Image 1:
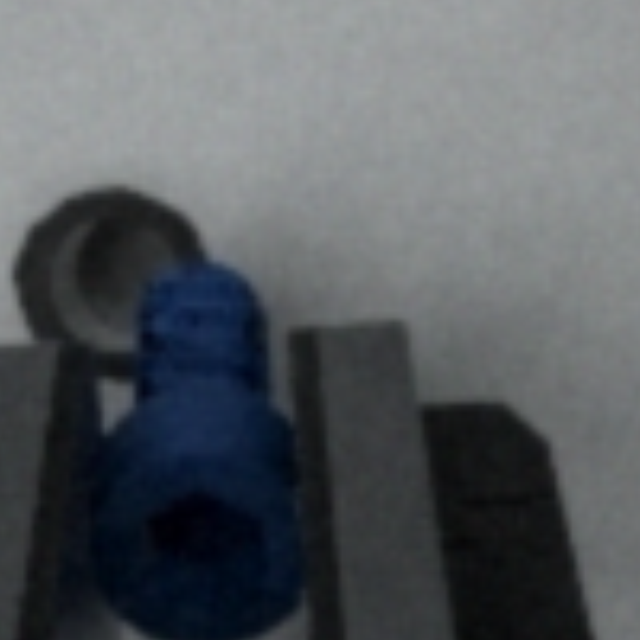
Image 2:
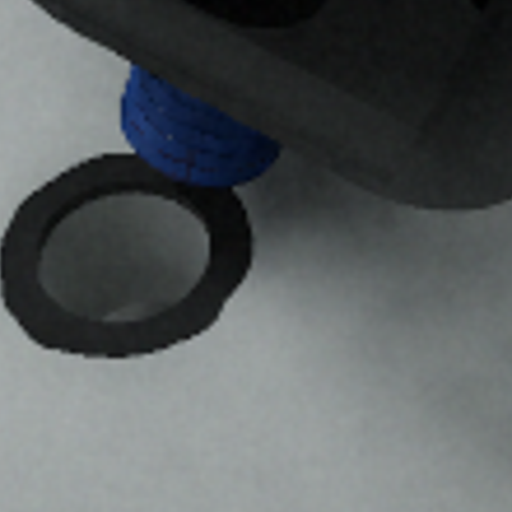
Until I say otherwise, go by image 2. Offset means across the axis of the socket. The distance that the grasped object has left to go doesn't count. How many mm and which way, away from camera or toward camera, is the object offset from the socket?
3.7 mm away from the camera.

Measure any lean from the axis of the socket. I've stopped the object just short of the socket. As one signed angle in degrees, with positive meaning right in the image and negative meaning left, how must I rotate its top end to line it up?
-21°

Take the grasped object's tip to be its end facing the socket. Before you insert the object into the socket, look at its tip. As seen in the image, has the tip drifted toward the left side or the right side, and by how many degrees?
The left side, 21 degrees

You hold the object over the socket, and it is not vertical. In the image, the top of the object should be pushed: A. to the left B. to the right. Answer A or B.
A

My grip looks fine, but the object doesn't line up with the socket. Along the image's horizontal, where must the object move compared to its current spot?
To the left of it.

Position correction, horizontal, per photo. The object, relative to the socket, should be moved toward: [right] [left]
Left

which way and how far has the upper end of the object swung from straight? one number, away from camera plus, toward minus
-7°
